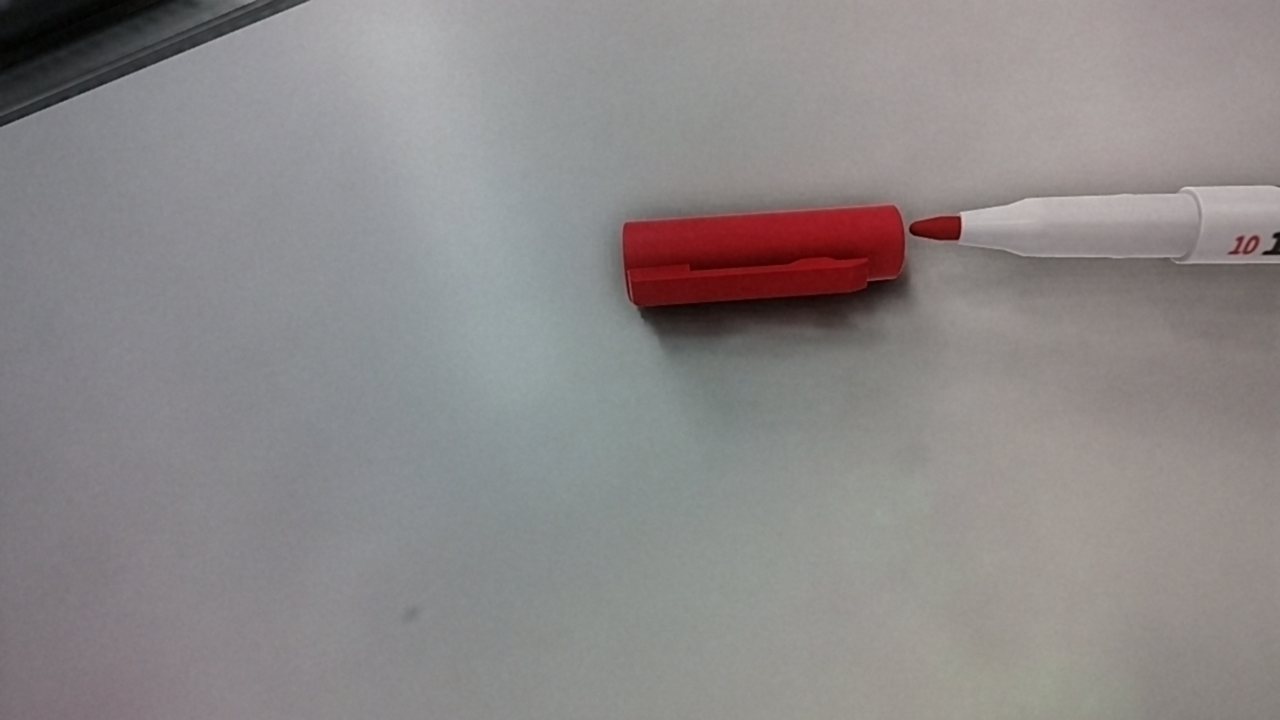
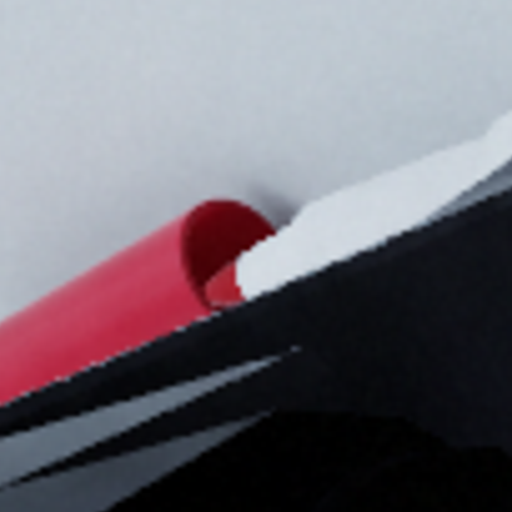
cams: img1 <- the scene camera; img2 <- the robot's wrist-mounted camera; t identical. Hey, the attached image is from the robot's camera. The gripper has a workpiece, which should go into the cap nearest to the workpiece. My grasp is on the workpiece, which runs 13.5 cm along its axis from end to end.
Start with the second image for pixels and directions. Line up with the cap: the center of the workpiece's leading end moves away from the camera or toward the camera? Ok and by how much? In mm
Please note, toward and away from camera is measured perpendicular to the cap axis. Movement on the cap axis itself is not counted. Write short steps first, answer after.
The second image: leading end at (210, 293), cap at (237, 262)
The first image: leading end at (909, 228), cap at (894, 241)
Let g be the gap along the axis, d the offset away from the second image's camera, and s the offset downward in the second image
s ≈ 1.0 mm
In the second image it looks -3.0 mm out along the axis: 0.64 g + 0.77 d = -3.0
In the first image it looks 2.0 mm out along the axis: 0.96 g - 0.23 d + 0.15 s = 2.0
Solving: g = 0.8 mm, d = -4.6 mm
Answer: Away, 4.6 mm
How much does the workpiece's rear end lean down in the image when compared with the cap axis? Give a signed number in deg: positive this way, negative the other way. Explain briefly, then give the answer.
Leading end at (210, 293)
10 mm back along its center line: (288, 269)
If it were straight, that would be at (285, 251)
The difference has a component of 17.2 px down in the image
At about 14.2 px/mm, that's 17.2 / 14.2 = 1.2 mm
Its rear end leans asin(1.2 / 10) = 7° that way, so its leading end points up in the image
Answer: 7
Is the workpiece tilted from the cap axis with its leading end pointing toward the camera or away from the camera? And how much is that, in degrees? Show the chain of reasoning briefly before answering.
If it were straight, the workpiece would be seen about 38° from end-on
It's seen about 36° from end-on
Its rear end leans 38 - 36 = 2° toward the camera, so its leading end points away from the camera
Answer: Away, 2 degrees
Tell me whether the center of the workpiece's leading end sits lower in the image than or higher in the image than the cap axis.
Lower
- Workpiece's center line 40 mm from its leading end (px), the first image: (1220, 224)
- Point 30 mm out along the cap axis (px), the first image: (1102, 224)
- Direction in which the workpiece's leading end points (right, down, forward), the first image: [-0.99, -0.01, 0.15]
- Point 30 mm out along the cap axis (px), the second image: (490, 116)
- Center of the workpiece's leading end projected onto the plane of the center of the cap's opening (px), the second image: (204, 296)
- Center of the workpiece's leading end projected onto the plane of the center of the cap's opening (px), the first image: (902, 229)
